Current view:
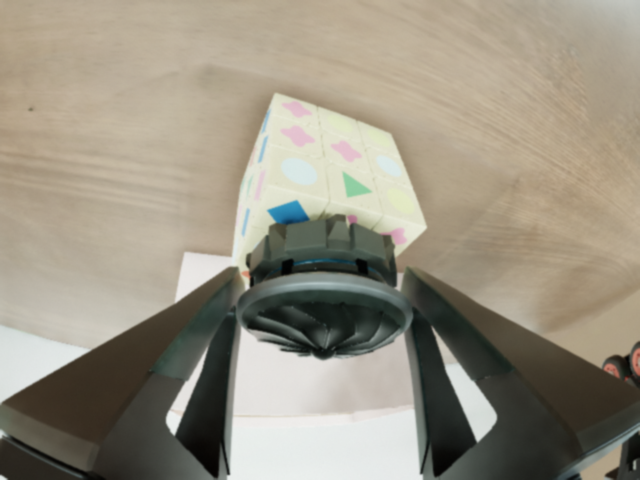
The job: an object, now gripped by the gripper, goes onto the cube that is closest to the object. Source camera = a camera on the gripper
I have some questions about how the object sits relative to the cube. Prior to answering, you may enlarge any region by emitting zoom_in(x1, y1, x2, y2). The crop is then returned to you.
zoom_in(140, 20, 520, 400)
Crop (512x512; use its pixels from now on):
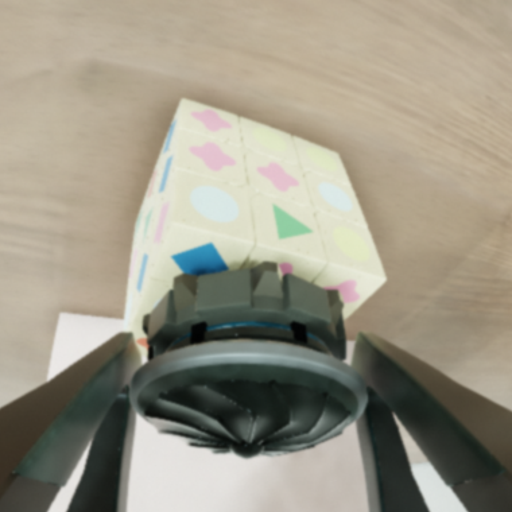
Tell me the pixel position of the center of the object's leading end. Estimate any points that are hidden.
(246, 326)
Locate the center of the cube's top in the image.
(243, 321)
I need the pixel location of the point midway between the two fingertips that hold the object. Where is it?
(247, 360)
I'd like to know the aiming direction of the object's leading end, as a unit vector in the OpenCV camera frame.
[-0.01, -0.81, 0.59]
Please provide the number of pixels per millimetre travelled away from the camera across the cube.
2.0
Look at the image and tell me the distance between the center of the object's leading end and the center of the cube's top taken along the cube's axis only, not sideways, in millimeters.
5.8 mm
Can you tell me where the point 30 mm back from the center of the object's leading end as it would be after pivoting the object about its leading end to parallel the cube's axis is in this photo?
(257, 444)
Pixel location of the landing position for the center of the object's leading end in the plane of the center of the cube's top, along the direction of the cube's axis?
(244, 307)
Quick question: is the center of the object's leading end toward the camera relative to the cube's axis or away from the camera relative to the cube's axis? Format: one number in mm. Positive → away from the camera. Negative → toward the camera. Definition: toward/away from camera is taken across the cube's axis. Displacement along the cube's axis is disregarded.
-6.6
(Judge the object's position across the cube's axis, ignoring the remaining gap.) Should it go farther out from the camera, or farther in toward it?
Farther out from the camera, 6.6 mm.
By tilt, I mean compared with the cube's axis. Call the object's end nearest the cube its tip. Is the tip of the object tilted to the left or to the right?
The tip is tilted to the right.
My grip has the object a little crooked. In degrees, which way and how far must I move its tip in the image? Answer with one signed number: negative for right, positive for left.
4°
